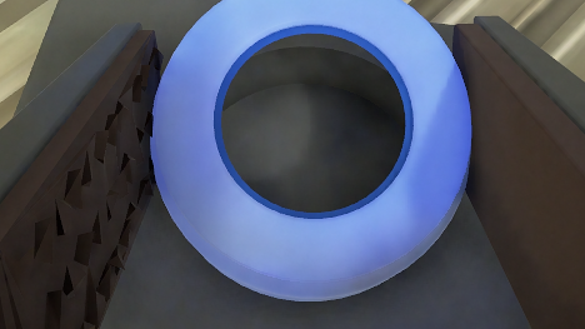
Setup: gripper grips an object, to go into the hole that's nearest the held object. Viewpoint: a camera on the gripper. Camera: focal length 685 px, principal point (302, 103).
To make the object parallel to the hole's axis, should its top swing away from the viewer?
Yes
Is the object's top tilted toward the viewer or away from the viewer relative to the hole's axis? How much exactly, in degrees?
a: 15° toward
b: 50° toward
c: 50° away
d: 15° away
a
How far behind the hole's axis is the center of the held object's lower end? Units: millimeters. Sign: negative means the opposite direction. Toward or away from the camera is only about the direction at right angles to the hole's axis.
-2.7
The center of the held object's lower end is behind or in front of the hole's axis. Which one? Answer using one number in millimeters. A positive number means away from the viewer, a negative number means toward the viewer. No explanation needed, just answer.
-2.7
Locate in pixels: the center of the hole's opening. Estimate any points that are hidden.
(306, 159)
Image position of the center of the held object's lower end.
(309, 150)
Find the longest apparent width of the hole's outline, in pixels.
273 px
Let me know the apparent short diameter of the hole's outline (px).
248 px
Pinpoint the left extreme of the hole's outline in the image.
(171, 152)
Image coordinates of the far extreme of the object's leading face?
(316, 15)
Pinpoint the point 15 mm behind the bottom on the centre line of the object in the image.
(312, 128)
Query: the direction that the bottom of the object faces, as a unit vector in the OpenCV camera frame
[-0.02, 0.26, 0.97]
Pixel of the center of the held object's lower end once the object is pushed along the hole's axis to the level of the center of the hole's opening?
(307, 174)
